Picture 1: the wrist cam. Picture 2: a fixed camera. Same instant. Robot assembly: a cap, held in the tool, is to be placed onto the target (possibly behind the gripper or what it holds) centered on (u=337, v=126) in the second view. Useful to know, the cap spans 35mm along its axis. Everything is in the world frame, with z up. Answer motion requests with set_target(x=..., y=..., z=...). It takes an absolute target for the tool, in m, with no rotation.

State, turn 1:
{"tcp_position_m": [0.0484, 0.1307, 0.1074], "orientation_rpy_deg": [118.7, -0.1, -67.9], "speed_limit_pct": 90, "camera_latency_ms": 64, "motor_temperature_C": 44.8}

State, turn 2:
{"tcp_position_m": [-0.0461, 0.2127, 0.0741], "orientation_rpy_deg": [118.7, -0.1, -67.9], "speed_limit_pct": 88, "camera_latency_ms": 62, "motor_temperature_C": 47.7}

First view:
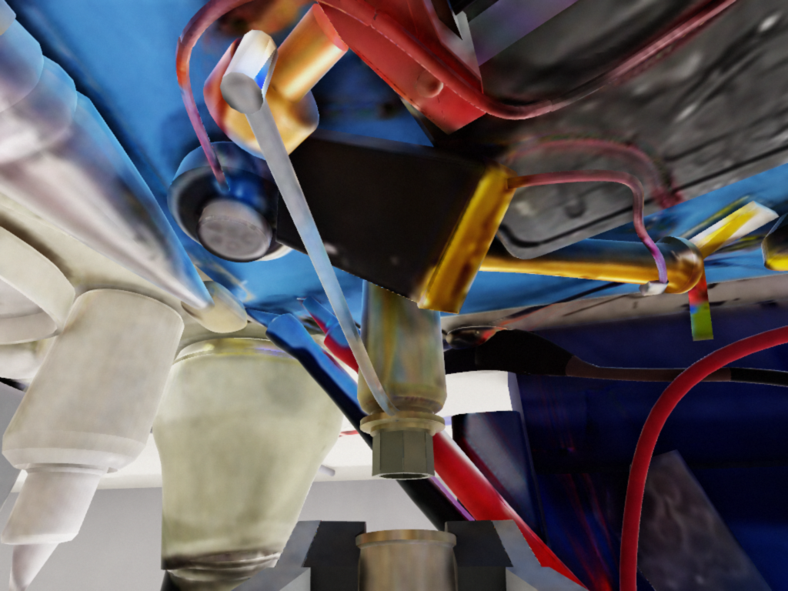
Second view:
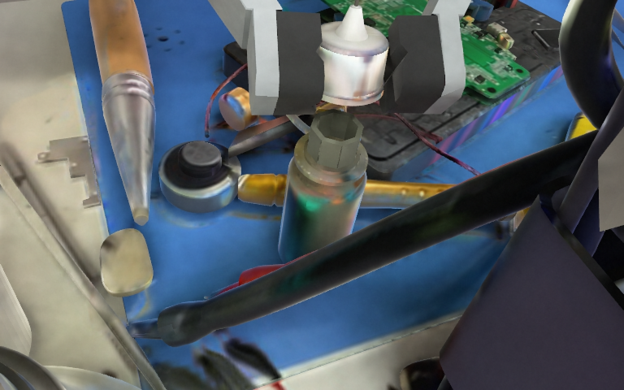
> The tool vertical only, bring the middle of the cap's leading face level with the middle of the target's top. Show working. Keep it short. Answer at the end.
Now at [-0.0461, 0.2127, 0.0741]
Move by [0.0000, 0.0000, -0.0112]
x: -0.0461 + 0.0000 = -0.0461
y: 0.2127 + 0.0000 = 0.2127
z: 0.0741 - 0.0112 = 0.0629
Answer: set_target(x=-0.0461, y=0.2127, z=0.0629)

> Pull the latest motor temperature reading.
47.7 C
